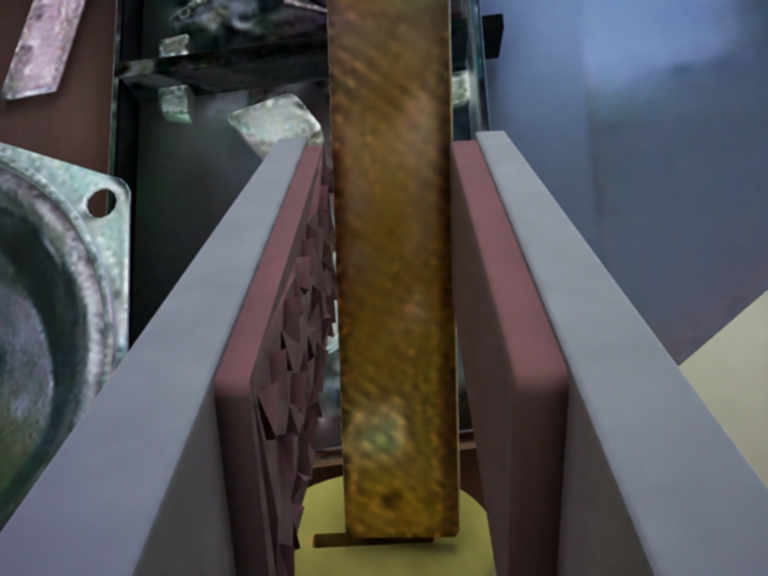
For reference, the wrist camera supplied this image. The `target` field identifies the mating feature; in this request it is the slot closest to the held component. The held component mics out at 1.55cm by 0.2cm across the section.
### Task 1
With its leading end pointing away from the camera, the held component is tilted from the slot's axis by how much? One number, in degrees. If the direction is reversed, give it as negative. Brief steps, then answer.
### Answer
If it were straight, the held component would be seen about 53° from end-on
It's seen about 59° from end-on
Its rear end leans 59 - 53 = 6° away from the camera, so its leading end points toward the camera
Final answer: -6
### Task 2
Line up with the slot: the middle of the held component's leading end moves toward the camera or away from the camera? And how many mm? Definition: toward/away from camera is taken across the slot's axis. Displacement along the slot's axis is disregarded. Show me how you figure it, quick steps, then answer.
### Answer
Leading end at (401, 538), slot at (373, 538)
Gap along the axis ≈ 0.9 mm
Pushed straight in, it lands at (401, 544)
Its miss has a component of 8.7 px toward the camera
Scale that way ≈ 4.66 px/mm
Offset = 8.7 / 4.66 = 1.9 mm
Final answer: away, 1.9 mm
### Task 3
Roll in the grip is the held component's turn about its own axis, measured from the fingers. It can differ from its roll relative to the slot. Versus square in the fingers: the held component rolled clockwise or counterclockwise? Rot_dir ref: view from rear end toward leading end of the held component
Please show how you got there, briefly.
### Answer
Across its leading end, its midline runs from (346, 534) to (458, 543)
Square in the fingers, that would run from (344, 540) to (458, 537)
So it's rolled about 10° clockwise
Final answer: clockwise
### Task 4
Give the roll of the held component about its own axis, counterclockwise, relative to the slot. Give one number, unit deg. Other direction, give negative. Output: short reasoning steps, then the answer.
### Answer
Across its leading end, its midline runs from (346, 534) to (458, 543)
Matched to the slot, that would run from (344, 540) to (458, 537)
So it's rolled about 10° clockwise
Final answer: -10
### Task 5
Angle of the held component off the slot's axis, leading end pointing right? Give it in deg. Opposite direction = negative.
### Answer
-2
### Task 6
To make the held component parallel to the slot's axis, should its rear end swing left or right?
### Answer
left
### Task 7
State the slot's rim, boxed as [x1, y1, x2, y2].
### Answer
[311, 528, 434, 548]
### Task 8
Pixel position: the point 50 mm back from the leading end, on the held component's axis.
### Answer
(388, 162)
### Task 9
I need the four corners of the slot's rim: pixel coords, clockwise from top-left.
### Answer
(313, 534), (433, 528), (434, 542), (311, 548)
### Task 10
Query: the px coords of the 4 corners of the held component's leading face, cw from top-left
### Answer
(348, 530), (458, 539), (457, 547), (344, 538)
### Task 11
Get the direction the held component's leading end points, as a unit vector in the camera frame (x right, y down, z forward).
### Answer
[0.03, 0.97, 0.23]
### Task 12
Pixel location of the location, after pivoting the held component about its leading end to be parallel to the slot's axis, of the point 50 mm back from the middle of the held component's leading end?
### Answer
(376, 169)
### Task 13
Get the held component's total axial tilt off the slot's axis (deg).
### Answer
6°
